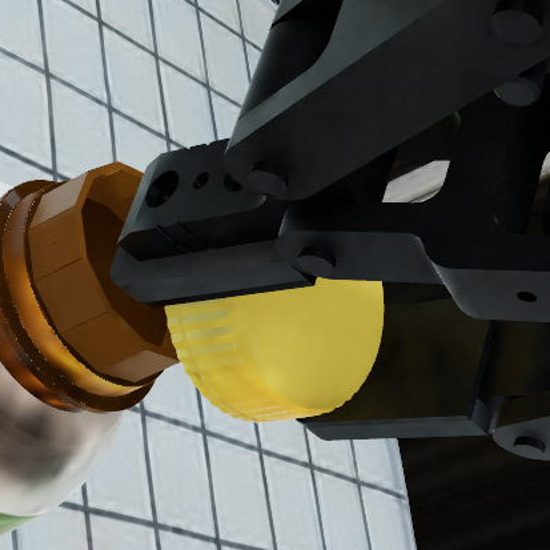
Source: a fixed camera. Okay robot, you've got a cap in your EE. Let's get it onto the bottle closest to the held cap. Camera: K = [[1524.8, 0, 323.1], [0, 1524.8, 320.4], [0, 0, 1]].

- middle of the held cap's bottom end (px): (250, 301)
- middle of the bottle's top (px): (149, 259)
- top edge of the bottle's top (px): (103, 162)
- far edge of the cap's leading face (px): (322, 271)
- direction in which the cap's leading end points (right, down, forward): [-0.76, 0.10, 0.64]
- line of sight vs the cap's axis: 48 degrees
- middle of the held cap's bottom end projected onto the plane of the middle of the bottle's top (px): (218, 316)
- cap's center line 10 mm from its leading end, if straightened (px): (299, 279)
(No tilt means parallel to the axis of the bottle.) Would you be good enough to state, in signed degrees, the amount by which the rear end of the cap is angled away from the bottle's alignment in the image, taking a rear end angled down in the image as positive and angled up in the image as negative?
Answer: +11°
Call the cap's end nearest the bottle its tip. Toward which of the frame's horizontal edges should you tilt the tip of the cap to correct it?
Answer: Toward the bottom edge
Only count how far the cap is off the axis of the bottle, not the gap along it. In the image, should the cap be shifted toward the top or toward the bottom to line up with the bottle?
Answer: Toward the top
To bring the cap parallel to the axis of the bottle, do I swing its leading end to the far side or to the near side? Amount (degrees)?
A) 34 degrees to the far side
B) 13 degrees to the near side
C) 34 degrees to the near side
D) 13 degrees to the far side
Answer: B
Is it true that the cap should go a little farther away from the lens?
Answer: No
